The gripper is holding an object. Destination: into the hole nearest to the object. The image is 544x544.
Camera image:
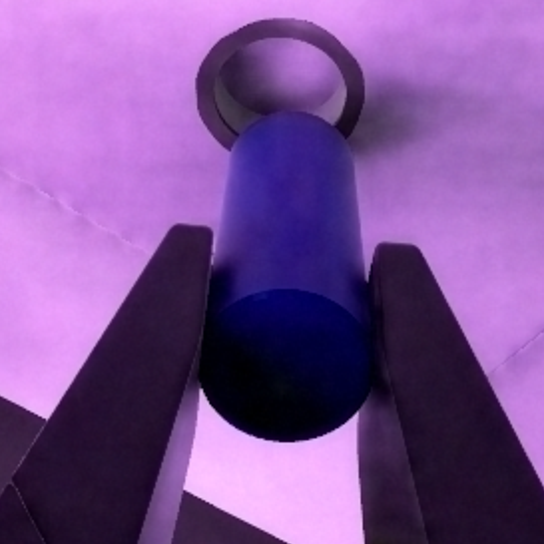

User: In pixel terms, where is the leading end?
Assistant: (291, 169)

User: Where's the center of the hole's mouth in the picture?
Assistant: (279, 95)

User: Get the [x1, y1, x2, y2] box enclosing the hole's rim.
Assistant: [213, 37, 345, 150]

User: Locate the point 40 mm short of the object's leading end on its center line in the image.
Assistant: (287, 320)

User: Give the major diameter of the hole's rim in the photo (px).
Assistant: 132 px

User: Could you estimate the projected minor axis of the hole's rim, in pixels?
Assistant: 112 px

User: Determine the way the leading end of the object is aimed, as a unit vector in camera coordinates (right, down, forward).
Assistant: [0.04, -0.39, 0.92]

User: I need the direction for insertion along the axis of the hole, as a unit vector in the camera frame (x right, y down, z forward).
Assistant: [0.04, -0.60, 0.80]

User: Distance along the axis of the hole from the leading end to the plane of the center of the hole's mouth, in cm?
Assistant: 0.8 cm

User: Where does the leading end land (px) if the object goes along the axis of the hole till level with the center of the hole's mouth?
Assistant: (291, 136)

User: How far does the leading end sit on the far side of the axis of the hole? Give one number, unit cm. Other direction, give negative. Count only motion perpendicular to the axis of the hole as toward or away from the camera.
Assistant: 0.6

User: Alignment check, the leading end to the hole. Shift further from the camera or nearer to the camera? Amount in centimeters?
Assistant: nearer, 0.6 cm

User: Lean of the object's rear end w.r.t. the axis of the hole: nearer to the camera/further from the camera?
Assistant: nearer

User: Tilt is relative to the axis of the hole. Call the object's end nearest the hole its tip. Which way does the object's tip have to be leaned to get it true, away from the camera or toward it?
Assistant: Toward
